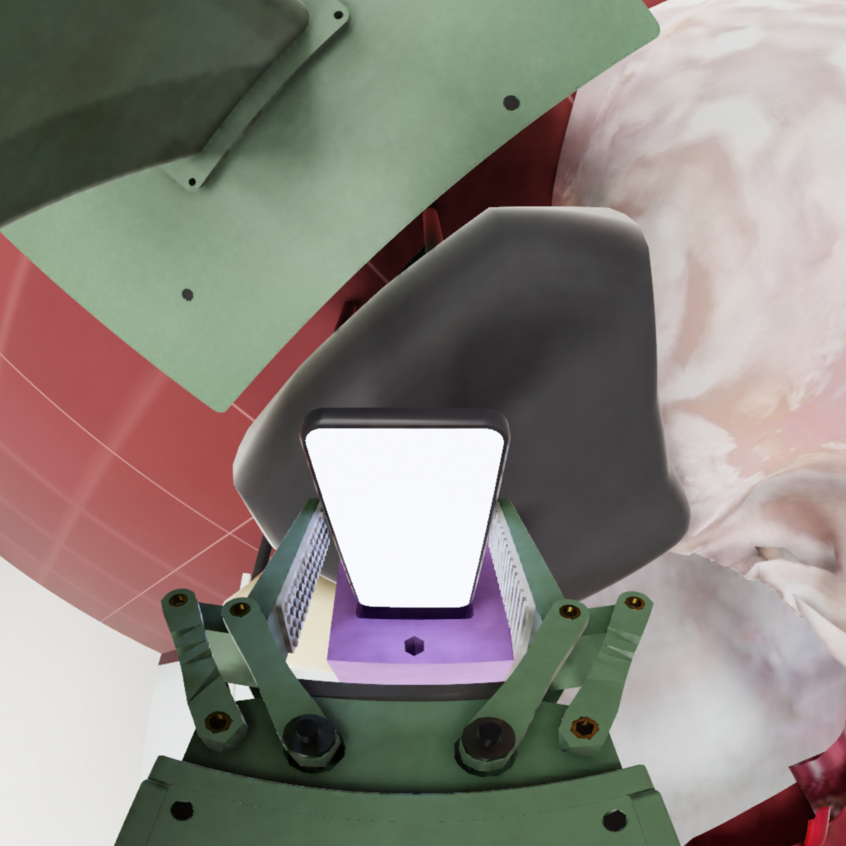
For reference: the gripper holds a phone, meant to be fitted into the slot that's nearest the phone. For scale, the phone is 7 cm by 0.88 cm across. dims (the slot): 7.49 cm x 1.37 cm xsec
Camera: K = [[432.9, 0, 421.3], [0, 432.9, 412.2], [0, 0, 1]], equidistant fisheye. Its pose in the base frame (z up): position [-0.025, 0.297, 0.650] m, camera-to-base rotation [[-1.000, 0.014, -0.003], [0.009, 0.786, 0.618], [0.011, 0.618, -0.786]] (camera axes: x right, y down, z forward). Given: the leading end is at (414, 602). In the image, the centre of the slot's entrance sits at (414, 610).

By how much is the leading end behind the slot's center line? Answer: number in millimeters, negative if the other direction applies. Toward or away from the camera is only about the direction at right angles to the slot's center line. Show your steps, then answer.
Leading end at (414, 602), slot at (414, 610)
Gap along the axis ≈ 11.4 mm
Pushed straight in, it lands at (414, 610)
Its miss has a component of 0.3 px toward the viewer
Scale that way ≈ 1.37 px/mm
Offset = 0.3 / 1.37 = 0.2 mm
Answer: -0.2
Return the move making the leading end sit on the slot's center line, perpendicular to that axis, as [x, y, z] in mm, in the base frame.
[0.2, 0.0, -0.2]
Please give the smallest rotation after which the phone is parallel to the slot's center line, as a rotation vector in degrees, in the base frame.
[6, 0, 0]
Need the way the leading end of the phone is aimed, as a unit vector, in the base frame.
[0.00, 0.99, -0.10]
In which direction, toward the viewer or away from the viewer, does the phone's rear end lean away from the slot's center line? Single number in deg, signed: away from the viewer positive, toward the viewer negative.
-6
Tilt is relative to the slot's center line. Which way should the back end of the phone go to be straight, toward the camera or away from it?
Away from the camera, by 6°.
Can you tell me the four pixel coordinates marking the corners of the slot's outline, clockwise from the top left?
(357, 599), (472, 599), (473, 618), (355, 618)
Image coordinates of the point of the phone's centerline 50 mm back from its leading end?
(412, 569)
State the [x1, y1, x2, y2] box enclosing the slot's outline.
[355, 599, 473, 618]
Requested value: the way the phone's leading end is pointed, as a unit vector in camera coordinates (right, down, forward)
[0.01, 0.72, 0.70]
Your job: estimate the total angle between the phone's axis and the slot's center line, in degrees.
6°
